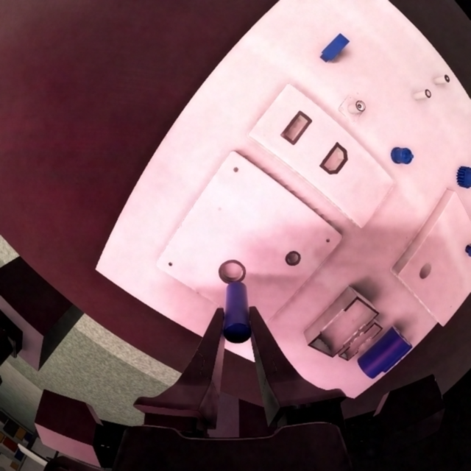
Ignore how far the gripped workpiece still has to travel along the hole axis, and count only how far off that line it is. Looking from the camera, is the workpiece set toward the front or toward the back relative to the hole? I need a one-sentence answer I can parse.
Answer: It is set toward the back.
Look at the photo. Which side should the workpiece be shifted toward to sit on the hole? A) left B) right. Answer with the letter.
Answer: A
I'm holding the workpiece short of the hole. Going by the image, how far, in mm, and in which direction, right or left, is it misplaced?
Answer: 4 mm, right
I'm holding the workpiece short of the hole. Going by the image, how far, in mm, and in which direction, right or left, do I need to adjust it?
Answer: 4 mm, left
